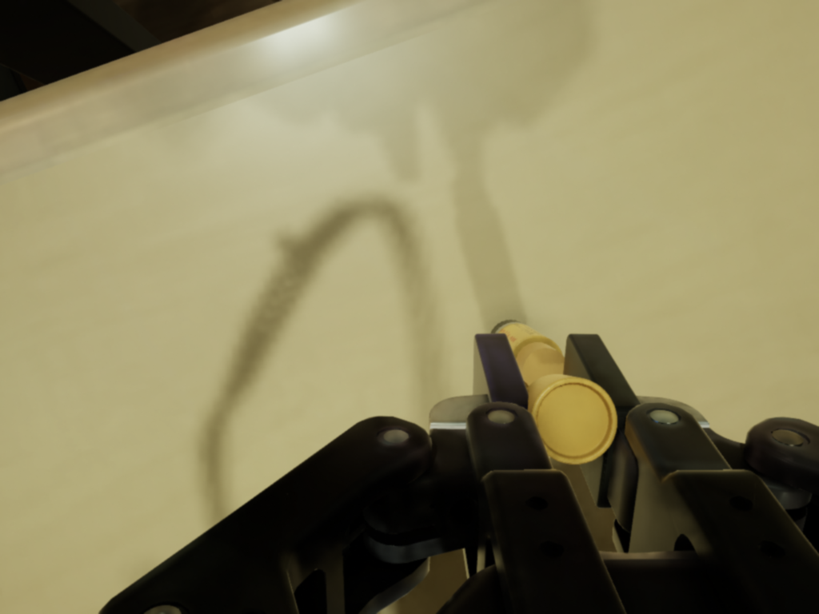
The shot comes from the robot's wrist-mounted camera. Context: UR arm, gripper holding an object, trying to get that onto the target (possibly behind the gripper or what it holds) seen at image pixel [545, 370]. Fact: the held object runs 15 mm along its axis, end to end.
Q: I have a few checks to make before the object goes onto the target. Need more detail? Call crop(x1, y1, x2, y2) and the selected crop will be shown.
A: crop(450, 290, 670, 510)
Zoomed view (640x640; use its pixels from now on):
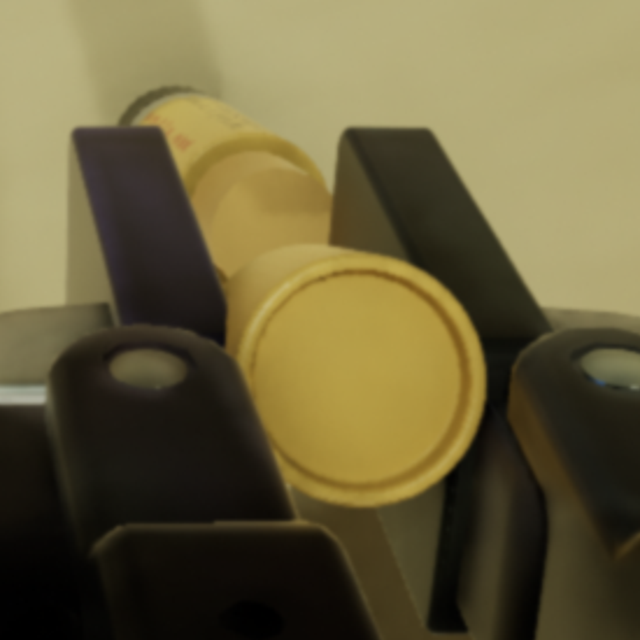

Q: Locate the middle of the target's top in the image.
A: [277, 234]

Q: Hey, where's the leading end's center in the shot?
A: [309, 357]

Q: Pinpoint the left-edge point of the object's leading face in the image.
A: [196, 357]

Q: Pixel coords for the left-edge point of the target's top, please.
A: [211, 234]

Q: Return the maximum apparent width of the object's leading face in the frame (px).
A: 229 px

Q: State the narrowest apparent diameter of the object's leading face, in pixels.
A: 224 px

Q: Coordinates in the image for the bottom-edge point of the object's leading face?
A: [310, 472]

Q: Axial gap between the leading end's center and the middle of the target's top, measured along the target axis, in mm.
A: Unclear when looking along the axis: about 38 to 58 mm. A side view would help.

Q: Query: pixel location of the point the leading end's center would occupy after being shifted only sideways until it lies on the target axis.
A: [394, 330]

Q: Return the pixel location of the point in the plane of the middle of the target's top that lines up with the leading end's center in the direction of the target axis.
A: [212, 254]

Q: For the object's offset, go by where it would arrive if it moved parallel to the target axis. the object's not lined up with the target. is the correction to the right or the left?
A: to the right

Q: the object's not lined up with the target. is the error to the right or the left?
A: to the left

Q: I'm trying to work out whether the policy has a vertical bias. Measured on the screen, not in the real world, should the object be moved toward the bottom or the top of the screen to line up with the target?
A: Top

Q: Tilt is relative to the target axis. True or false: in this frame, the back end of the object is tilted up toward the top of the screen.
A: True
